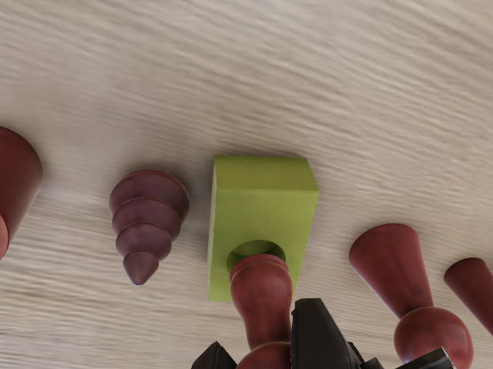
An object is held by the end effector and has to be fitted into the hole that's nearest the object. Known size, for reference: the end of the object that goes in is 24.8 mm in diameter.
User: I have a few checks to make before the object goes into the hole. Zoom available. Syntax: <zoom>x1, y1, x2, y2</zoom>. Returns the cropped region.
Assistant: <zoom>120, 159, 330, 369</zoom>
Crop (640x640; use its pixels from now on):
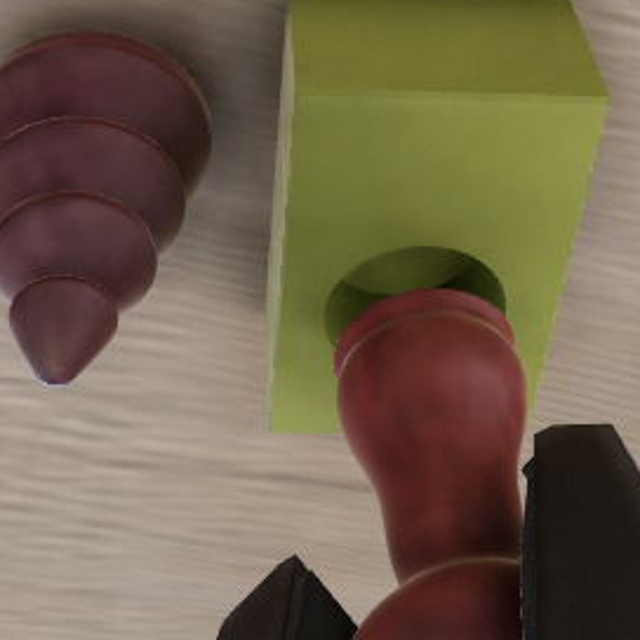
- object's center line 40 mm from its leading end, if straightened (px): (467, 624)
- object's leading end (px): (423, 352)
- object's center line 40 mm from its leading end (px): (470, 619)
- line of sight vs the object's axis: 46.1°

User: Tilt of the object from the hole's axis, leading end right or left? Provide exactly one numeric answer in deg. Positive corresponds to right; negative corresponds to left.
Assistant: -0.6

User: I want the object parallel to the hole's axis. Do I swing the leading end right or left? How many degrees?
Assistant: right, 0.6°
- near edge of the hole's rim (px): (404, 247)
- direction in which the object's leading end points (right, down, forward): [-0.10, -0.55, 0.83]
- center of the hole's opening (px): (415, 314)

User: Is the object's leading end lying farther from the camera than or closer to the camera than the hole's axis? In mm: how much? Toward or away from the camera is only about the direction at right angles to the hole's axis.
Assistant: closer, 5 mm

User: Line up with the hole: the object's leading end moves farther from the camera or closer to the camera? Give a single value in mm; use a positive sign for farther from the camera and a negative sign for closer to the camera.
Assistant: 5
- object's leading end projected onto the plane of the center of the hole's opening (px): (413, 291)
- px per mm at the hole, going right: 7.0
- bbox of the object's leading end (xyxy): [332, 284, 513, 414]
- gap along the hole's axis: 12 mm
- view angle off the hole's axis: 45.8°
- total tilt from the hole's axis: 1.5°
